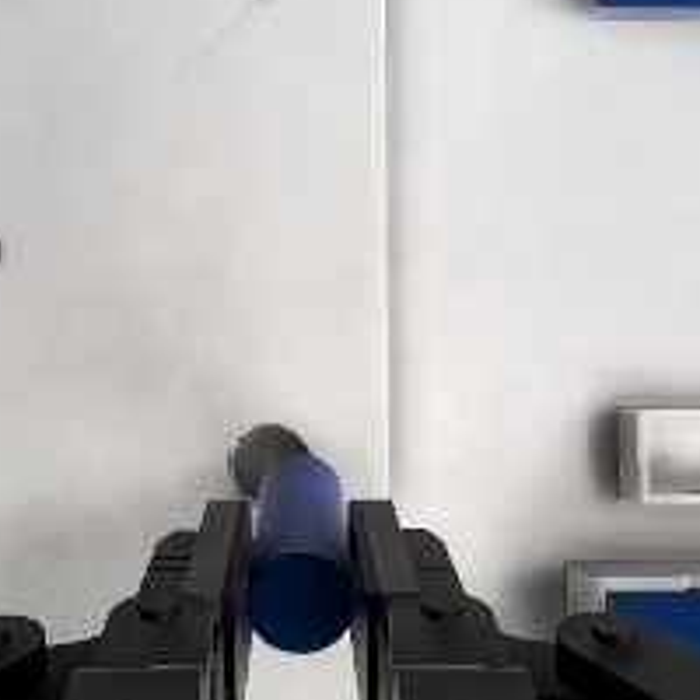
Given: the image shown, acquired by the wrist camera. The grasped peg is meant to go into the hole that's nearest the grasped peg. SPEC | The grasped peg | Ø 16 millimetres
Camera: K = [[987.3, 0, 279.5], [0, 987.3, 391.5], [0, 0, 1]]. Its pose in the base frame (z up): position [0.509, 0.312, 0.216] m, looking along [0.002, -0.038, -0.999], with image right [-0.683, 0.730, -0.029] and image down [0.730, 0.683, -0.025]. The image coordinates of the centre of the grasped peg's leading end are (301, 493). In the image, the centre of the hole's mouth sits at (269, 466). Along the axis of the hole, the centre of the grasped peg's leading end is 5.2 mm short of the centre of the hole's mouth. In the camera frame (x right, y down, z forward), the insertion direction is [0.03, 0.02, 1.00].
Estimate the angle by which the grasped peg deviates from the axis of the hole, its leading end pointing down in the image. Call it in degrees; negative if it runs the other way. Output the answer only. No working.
-15
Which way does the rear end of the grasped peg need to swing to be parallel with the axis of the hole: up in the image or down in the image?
Up
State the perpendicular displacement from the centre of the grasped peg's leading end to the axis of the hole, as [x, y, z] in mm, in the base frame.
[0.9, -8.1, 0.0]
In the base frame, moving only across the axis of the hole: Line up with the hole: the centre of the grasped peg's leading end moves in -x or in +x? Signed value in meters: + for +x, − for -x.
+0.001
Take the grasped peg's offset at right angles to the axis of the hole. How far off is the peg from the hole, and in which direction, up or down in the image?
5 mm down
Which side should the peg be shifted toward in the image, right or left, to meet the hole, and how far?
Left, 7 mm
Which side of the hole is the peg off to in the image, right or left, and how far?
Right, 7 mm
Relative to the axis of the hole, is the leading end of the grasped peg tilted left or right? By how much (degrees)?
0 degrees
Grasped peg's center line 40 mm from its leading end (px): (300, 579)
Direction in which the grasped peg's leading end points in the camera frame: [0.03, -0.23, 0.97]
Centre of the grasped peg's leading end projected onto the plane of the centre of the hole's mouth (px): (301, 491)
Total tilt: 15 degrees
